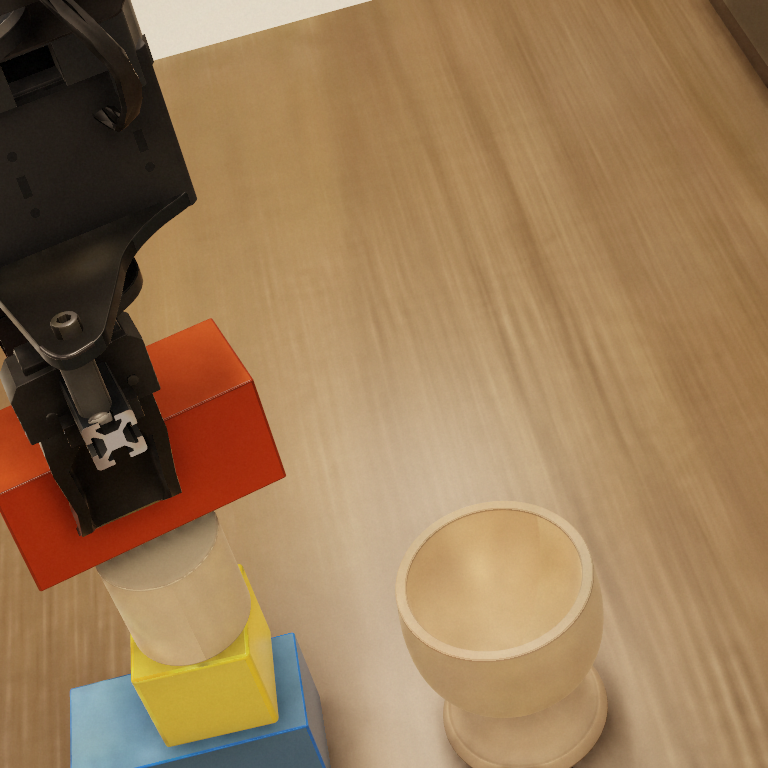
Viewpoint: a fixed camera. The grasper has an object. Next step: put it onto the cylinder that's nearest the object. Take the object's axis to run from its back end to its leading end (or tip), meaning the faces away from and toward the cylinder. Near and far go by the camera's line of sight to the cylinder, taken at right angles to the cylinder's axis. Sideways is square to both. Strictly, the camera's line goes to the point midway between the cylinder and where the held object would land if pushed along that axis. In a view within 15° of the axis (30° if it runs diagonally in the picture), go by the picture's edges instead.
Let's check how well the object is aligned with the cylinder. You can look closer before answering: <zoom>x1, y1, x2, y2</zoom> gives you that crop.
<zoom>0, 270, 460, 730</zoom>
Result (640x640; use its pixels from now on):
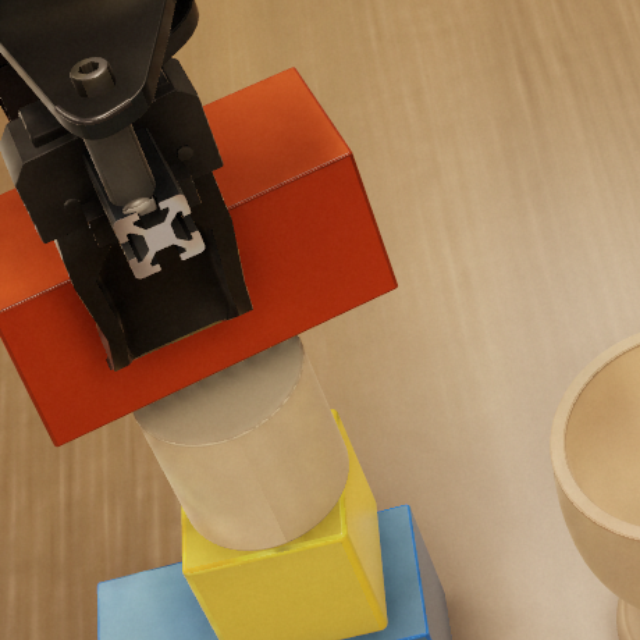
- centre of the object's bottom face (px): (204,316)
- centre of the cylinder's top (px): (215,372)
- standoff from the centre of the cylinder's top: 3 mm
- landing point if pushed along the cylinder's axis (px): (211,329)
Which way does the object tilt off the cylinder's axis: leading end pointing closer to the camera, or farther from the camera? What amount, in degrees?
closer, 5°
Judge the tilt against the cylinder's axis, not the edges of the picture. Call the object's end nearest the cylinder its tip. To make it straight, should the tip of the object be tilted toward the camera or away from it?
The tip should be tilted 5° away from the camera.
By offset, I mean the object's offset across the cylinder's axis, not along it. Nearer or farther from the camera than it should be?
farther
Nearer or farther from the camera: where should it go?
nearer
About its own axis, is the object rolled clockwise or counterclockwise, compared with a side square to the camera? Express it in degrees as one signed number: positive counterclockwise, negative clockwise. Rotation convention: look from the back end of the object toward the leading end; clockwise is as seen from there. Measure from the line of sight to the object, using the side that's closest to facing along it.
2
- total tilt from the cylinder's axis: 6°
